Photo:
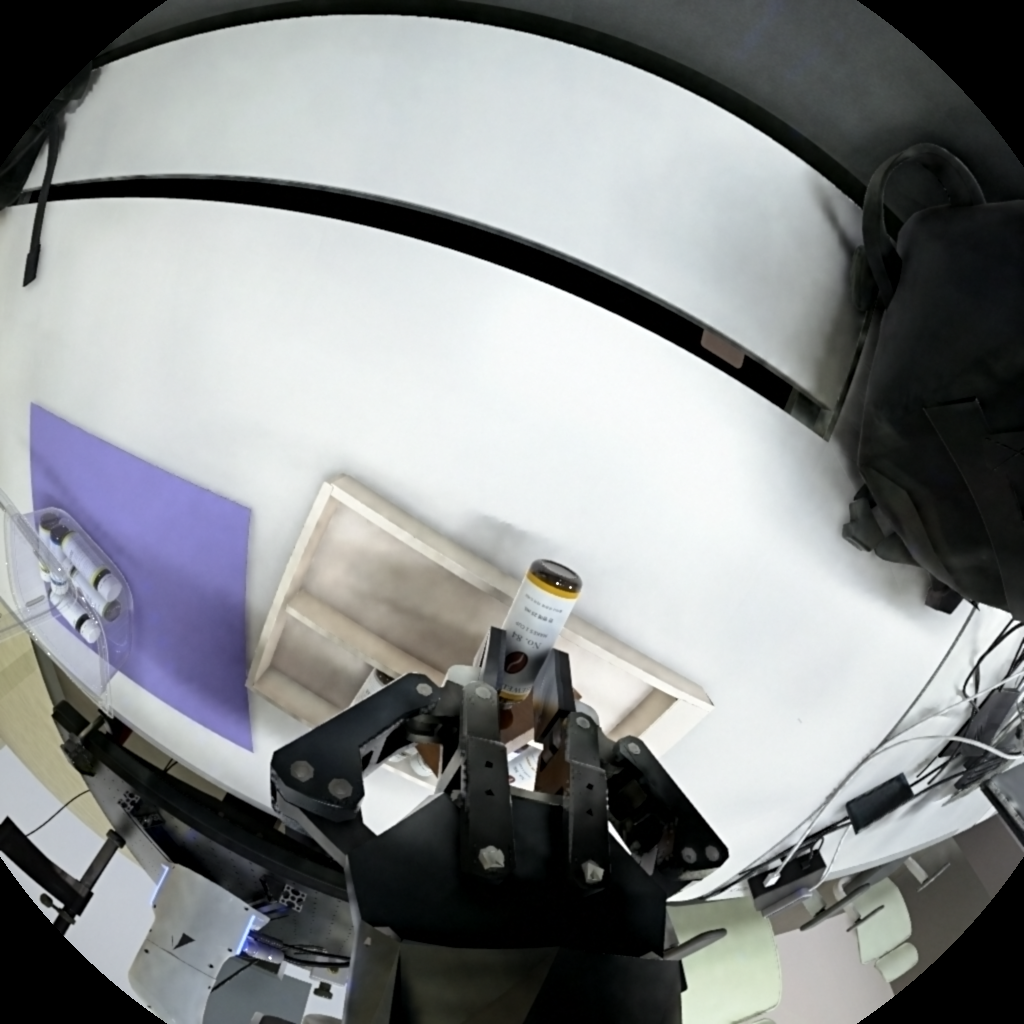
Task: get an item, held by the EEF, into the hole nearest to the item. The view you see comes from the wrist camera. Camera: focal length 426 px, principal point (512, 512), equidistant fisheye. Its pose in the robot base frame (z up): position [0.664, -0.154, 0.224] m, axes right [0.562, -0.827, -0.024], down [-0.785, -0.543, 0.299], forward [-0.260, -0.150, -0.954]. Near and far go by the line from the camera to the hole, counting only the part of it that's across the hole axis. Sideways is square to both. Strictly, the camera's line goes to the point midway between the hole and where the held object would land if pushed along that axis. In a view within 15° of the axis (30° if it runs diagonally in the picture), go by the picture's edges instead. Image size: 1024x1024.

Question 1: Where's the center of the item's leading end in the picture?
(497, 698)
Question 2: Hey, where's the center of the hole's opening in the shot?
(492, 709)
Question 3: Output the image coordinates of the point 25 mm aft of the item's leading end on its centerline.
(518, 656)
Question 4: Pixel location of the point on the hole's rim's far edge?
(502, 698)
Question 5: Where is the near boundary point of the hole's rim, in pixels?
(481, 720)
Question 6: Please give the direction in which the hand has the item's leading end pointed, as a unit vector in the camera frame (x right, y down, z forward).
[-0.38, 0.91, 0.17]
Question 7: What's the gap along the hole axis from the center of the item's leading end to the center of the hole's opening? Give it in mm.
8.4 mm
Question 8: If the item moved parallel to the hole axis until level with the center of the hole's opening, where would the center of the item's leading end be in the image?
(487, 708)
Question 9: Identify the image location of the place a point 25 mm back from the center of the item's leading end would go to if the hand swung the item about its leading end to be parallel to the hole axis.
(528, 664)
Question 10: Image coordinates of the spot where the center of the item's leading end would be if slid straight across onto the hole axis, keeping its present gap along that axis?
(501, 698)
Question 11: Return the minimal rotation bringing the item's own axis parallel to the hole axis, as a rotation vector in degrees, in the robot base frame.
[0, -7, -12]
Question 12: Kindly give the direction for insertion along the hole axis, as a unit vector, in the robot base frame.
[-1.00, 0.00, 0.00]
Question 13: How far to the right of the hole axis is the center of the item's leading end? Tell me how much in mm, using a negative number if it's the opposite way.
-1.9
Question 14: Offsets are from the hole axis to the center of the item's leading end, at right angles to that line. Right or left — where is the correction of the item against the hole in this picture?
Right
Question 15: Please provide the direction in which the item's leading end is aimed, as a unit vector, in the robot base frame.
[-0.97, -0.20, 0.12]
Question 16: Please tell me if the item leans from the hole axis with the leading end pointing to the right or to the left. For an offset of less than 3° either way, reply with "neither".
Right
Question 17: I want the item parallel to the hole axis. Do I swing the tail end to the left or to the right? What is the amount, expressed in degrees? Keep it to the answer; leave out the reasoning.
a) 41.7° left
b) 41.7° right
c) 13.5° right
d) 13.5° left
c
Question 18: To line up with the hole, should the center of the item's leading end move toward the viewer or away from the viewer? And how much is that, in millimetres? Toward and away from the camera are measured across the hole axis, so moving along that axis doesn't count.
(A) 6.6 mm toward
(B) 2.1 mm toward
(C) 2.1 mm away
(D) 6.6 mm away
C
